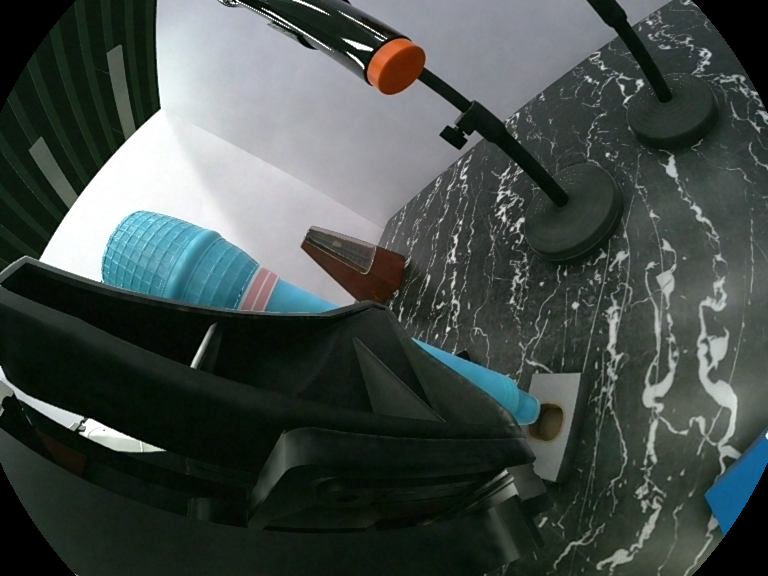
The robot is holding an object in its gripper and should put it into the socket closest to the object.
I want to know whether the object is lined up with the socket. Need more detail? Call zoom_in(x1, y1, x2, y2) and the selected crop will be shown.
zoom_in(500, 380, 600, 480)
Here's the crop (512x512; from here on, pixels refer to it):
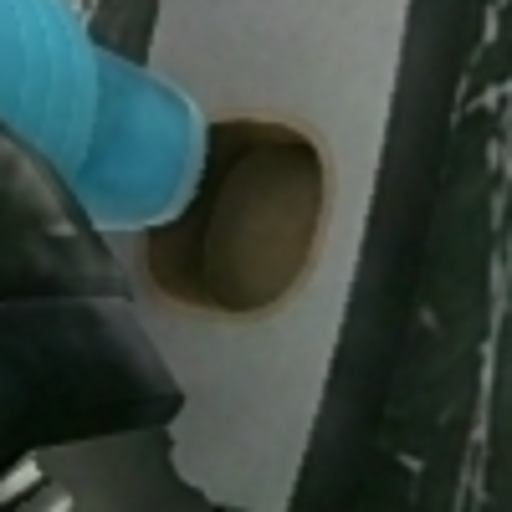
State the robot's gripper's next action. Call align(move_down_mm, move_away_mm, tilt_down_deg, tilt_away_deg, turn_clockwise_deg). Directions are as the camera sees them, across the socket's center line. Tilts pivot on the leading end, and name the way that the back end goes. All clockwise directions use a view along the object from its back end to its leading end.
align(3.4, -6.5, -3, -1, 0)
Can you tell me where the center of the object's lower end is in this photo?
(161, 161)
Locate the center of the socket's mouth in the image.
(233, 214)
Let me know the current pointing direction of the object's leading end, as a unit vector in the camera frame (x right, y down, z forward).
[0.85, 0.41, 0.32]
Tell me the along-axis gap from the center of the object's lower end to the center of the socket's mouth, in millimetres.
11.7 mm
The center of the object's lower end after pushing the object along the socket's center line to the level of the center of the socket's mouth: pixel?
(205, 177)
